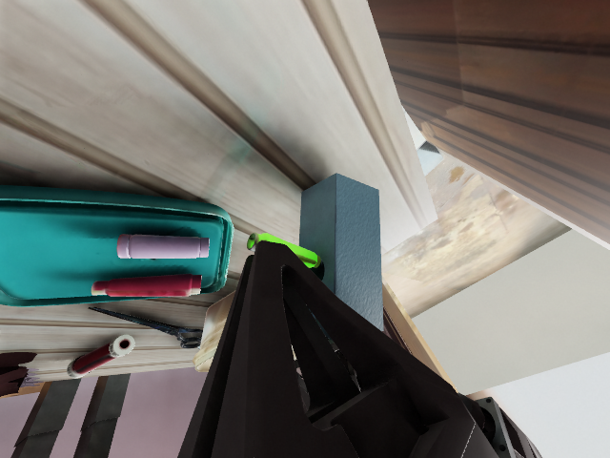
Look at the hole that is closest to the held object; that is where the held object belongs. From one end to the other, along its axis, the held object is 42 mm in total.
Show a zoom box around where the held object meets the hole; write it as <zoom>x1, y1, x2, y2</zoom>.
<zoom>270, 220, 370, 320</zoom>
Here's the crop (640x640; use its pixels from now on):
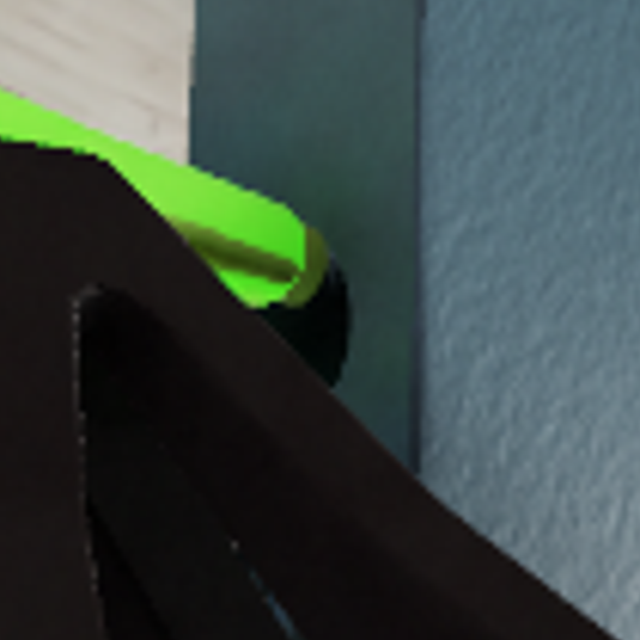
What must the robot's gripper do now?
Swing the held object's rear end 10° toward the bottom of the picture and 8° further from the camera, pivoting on its leading end. Shift the held object 4.8 mm toward the bottom of the picture. Then guide it straight in.
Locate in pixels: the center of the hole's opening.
[299, 320]
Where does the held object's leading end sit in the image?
[299, 265]
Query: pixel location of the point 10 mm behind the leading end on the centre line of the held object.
[219, 239]
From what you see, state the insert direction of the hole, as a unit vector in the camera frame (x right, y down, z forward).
[0.84, 0.14, 0.53]
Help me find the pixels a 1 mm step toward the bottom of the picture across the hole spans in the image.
11.3
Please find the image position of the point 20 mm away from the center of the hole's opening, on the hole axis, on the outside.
[104, 313]
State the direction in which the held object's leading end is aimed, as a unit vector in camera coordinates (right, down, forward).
[0.73, 0.33, 0.60]
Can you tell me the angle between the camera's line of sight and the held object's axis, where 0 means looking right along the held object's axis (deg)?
46°
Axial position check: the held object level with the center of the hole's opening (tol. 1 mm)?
yes
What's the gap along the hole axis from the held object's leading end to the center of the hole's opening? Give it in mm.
0.9 mm
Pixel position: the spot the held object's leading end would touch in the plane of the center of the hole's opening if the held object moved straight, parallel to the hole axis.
[307, 266]
